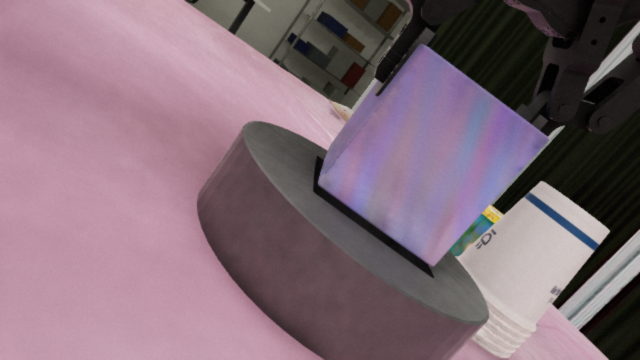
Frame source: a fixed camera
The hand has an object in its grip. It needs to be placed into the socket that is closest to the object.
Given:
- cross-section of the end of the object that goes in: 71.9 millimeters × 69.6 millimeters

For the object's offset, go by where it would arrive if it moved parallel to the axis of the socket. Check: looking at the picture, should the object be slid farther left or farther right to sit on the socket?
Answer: Farther right
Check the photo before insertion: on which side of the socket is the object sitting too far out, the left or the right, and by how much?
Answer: The left, 0.8 mm
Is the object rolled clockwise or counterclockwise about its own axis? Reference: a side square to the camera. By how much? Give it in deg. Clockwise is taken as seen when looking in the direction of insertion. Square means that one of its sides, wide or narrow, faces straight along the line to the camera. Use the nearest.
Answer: Counterclockwise, 12 deg
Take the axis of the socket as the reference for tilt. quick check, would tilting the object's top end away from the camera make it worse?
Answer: no
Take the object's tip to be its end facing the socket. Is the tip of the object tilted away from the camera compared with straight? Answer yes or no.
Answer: yes
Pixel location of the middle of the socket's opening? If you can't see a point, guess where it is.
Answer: (368, 209)
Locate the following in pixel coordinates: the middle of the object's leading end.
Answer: (374, 199)
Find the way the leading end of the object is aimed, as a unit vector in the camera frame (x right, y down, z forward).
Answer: [-0.57, 0.76, 0.33]
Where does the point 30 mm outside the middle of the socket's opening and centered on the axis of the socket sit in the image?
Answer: (404, 166)
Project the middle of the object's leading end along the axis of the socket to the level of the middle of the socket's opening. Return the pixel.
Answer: (367, 208)
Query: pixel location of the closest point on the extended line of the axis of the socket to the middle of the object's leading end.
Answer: (376, 200)
